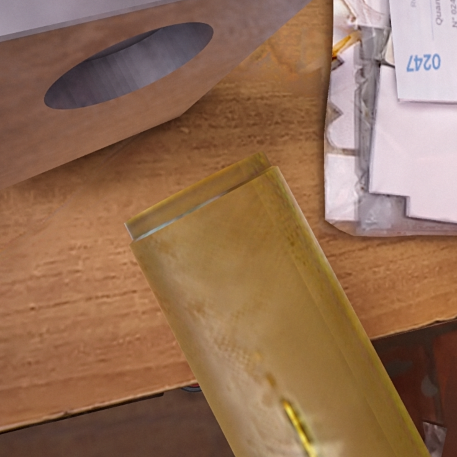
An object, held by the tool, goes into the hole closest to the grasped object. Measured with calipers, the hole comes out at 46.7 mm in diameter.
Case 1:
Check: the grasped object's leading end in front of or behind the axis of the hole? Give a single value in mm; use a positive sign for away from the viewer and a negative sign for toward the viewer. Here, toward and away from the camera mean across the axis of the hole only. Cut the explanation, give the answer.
-0.8

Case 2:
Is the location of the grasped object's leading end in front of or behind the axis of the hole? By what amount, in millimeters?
0.8 mm in front

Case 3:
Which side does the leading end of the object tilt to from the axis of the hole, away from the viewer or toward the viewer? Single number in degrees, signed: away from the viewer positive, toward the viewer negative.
+3.8

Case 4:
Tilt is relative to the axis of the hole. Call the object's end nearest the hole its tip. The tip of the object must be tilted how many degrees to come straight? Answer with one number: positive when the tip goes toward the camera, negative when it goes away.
+3.8°
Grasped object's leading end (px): [196, 186]
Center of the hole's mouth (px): [134, 68]
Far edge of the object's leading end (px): [197, 188]
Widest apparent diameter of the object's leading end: 156 px
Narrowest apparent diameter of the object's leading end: 6 px
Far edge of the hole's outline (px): [143, 86]
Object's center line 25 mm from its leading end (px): [240, 271]
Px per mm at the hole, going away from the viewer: 1.0
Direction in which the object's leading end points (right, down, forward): [-0.47, -0.88, 0.05]
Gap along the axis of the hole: 35.2 mm
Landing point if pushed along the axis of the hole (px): [135, 67]
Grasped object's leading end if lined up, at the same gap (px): [195, 186]
